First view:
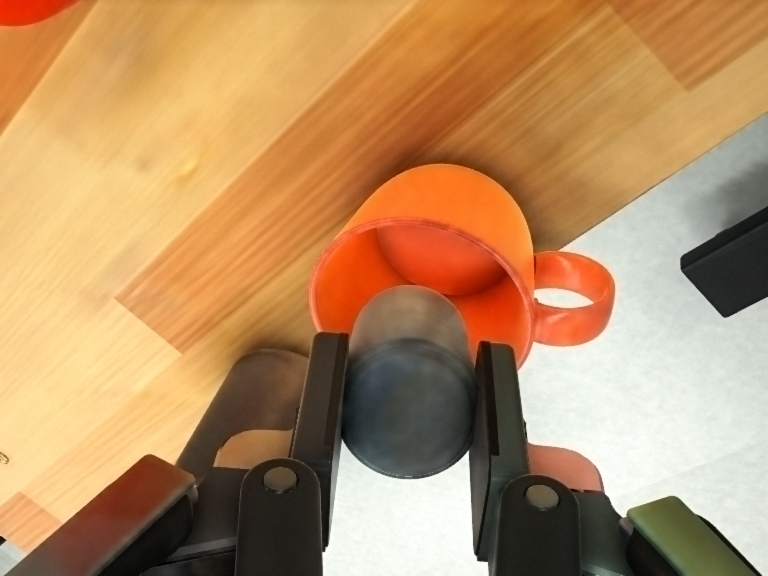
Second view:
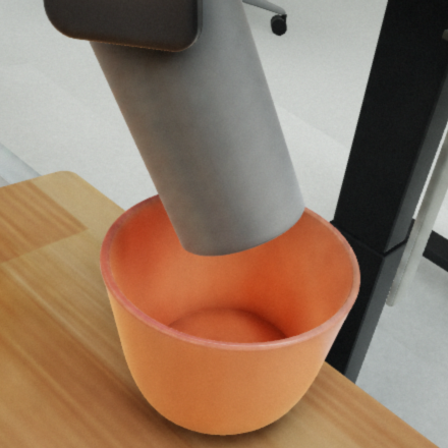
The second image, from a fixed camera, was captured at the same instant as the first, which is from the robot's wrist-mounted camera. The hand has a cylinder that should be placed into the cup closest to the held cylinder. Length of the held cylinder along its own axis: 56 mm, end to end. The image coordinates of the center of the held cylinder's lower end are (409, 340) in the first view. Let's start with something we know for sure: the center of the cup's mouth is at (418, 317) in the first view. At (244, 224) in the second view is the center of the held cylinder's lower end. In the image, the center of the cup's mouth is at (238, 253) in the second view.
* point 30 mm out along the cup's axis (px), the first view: (390, 397)
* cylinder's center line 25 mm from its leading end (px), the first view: (409, 370)
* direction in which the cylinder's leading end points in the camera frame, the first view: [0.03, -0.20, 0.98]
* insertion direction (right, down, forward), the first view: [0.24, -0.58, 0.78]
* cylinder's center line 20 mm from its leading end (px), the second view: (210, 135)
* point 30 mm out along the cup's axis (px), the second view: (252, 134)
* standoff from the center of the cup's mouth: 9 mm
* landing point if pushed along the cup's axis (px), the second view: (240, 254)
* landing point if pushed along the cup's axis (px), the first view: (417, 319)
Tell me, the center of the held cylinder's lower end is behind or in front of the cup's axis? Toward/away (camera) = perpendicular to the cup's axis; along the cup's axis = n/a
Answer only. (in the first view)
behind
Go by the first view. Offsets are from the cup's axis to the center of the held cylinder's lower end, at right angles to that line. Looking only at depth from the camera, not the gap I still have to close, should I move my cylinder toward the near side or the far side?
Toward the near side.
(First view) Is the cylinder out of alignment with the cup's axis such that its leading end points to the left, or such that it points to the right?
left
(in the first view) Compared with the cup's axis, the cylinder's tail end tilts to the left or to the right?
right
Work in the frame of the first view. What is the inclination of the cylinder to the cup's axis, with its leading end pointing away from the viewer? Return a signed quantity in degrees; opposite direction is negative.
27
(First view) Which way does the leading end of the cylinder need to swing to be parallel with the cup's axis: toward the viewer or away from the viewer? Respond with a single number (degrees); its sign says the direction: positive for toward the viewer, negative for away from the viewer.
27
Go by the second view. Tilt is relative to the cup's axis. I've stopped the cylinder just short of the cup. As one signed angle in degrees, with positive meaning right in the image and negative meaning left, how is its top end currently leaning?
-25°
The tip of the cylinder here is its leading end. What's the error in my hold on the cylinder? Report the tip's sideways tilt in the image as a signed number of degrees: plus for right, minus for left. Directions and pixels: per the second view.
25°
